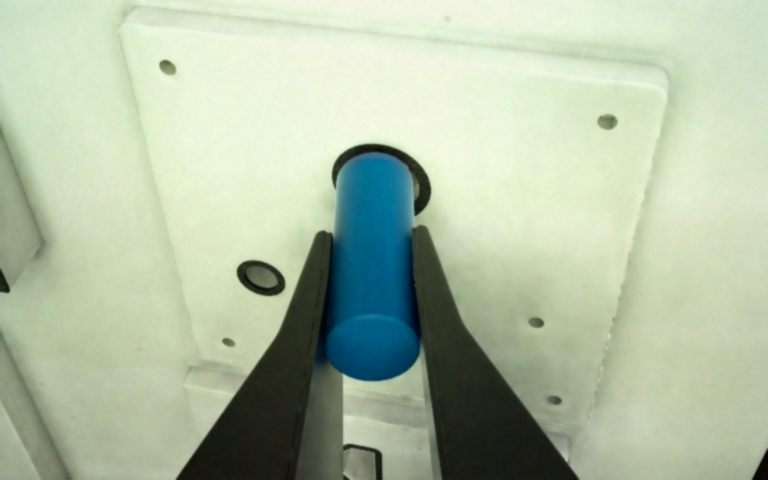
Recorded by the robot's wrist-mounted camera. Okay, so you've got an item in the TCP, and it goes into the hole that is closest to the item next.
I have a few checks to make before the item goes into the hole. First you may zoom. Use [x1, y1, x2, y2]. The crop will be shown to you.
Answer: [100, 20, 490, 410]
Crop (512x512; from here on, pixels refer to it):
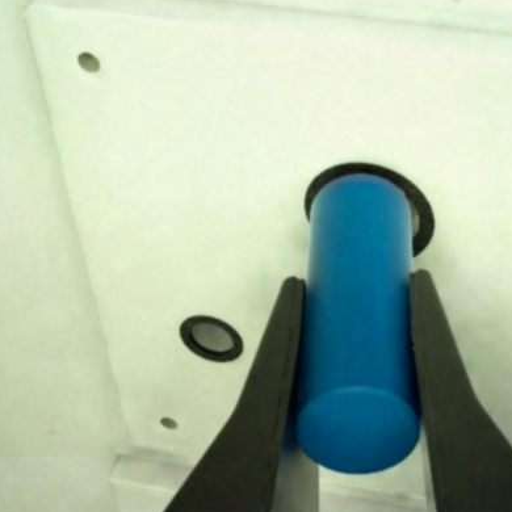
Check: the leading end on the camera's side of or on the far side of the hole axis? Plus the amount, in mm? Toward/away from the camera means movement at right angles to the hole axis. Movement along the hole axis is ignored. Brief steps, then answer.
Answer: Leading end at (360, 213), hole at (368, 215)
Gap along the axis ≈ 6.7 mm
Pushed straight in, it lands at (370, 187)
Its miss has a component of 27.0 px towards the camera
Scale that way ≈ 4.48 px/mm
Offset = 27.0 / 4.48 = 6.0 mm
Answer: camera's side, 6.0 mm
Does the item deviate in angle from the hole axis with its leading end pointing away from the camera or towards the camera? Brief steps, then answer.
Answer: Leading end at (360, 213)
30 mm back along its center line: (359, 337)
If it were straight, that would be at (311, 349)
The difference has a component of 22.4 px towards the camera
At about 4.63 px/mm, that's 22.4 / 4.63 = 4.8 mm
Its tail end leans asin(4.8 / 30) = 9° that way, so its leading end points away from the camera
Answer: away
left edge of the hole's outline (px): (320, 198)
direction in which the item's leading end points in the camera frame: [0.00, -0.63, 0.78]
